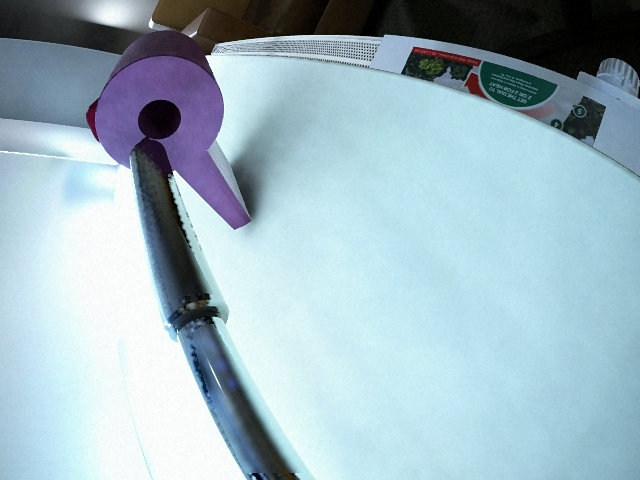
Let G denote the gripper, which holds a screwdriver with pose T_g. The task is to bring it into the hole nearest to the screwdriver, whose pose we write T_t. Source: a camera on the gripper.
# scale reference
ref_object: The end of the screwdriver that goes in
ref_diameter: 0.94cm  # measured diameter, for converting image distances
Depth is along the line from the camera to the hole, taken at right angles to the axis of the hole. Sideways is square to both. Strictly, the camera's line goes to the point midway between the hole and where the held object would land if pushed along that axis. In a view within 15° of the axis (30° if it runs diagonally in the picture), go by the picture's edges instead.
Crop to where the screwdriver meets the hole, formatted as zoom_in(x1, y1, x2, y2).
zoom_in(60, 80, 240, 260)
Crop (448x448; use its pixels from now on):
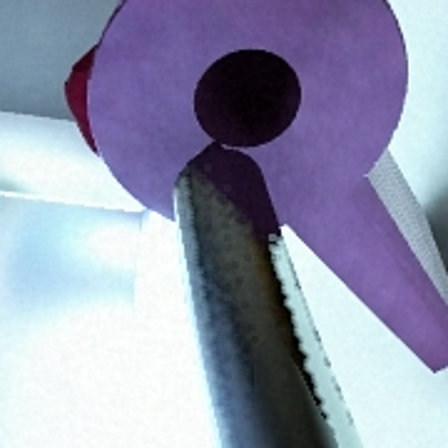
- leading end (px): (210, 146)
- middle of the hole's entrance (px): (247, 100)
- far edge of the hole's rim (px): (244, 148)
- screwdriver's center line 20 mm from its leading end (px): (227, 234)
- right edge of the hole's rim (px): (301, 99)
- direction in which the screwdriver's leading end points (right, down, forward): [-0.54, -0.65, 0.53]
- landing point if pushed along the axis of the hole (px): (213, 108)

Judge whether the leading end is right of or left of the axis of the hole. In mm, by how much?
4 mm left

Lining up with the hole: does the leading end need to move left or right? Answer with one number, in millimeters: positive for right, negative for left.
4

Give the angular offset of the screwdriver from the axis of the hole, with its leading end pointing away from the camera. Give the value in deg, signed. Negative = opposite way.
6

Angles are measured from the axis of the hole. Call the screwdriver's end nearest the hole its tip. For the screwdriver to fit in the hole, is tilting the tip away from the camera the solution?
No

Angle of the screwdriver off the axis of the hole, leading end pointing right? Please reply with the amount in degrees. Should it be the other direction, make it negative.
-6

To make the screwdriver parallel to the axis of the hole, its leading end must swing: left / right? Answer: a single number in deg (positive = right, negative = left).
6
